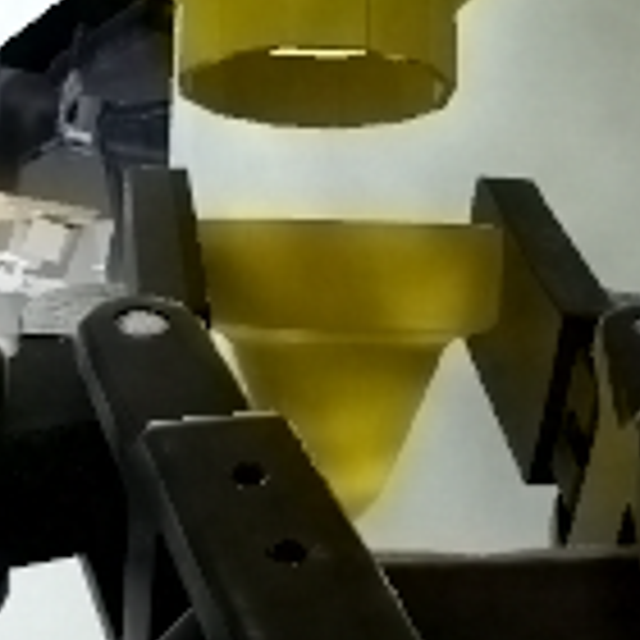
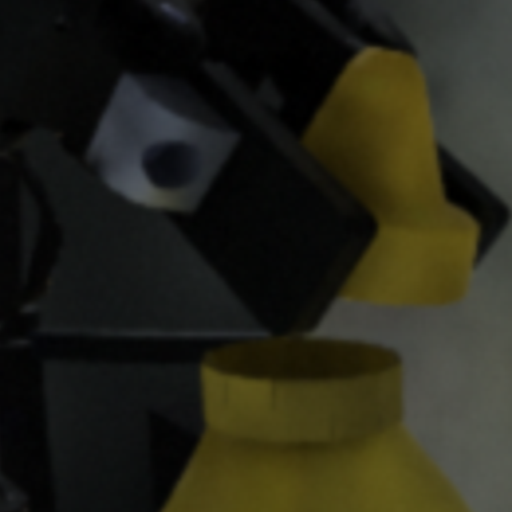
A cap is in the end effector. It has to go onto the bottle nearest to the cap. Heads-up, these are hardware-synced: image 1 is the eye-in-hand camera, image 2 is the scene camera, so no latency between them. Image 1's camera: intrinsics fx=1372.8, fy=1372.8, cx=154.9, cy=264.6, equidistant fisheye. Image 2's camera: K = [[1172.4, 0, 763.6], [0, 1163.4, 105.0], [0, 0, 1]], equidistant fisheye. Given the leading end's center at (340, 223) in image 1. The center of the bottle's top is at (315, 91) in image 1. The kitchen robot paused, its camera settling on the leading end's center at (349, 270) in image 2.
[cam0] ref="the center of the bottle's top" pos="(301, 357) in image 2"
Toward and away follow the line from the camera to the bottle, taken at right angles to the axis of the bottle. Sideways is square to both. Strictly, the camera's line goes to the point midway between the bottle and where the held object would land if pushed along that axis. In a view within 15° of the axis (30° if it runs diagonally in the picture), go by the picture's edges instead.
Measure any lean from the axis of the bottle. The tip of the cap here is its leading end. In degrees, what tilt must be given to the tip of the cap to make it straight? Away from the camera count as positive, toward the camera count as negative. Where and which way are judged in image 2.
-5°
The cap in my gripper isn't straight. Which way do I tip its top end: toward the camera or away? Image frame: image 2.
Away from the camera.
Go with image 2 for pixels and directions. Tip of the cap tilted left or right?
Left
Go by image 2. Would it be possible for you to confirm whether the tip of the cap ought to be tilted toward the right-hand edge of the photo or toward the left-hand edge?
It ought to be tilted toward the right-hand edge.
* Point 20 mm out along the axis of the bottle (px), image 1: (312, 261)
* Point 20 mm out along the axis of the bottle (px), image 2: (299, 232)
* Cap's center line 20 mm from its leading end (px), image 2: (371, 147)
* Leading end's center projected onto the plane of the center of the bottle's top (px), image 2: (350, 357)
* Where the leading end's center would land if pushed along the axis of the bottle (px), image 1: (342, 110)
